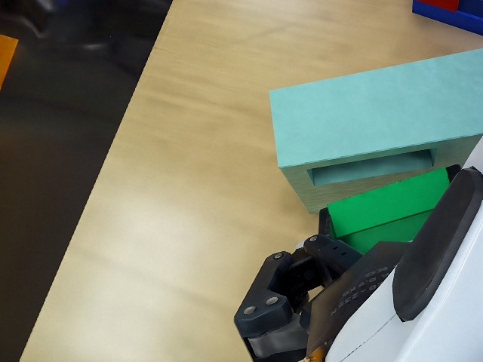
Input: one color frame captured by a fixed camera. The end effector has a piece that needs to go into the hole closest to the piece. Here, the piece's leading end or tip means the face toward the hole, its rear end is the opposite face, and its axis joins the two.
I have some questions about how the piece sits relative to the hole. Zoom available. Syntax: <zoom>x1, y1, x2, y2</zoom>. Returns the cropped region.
<zoom>203, 40, 483, 320</zoom>
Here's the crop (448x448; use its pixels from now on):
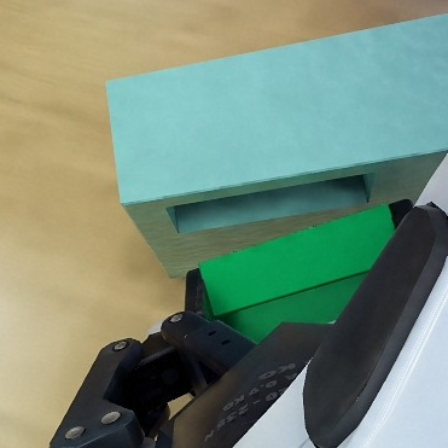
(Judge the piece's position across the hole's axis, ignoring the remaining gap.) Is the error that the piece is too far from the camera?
Yes
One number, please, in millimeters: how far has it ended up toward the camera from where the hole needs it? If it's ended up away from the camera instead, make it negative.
-8.3 mm
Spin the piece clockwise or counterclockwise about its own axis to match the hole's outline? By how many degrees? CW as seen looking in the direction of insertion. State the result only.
clockwise, 8°
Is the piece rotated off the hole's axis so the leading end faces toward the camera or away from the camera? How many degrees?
away, 3°
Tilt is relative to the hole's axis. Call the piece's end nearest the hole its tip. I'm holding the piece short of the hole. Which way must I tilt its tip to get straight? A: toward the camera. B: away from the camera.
A
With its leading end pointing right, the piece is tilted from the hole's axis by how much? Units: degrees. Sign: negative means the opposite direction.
-7
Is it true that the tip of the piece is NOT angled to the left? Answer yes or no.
no
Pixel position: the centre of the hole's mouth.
(269, 205)
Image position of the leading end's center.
(296, 246)
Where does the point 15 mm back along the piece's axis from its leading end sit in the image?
(309, 287)
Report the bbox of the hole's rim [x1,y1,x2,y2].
[165, 171, 375, 233]
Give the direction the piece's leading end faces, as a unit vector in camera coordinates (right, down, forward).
[-0.20, -0.91, 0.36]
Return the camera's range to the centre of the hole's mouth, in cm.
32.0 cm
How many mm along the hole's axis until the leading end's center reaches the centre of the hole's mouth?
13.4 mm
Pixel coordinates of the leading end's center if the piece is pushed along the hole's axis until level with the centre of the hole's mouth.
(290, 208)
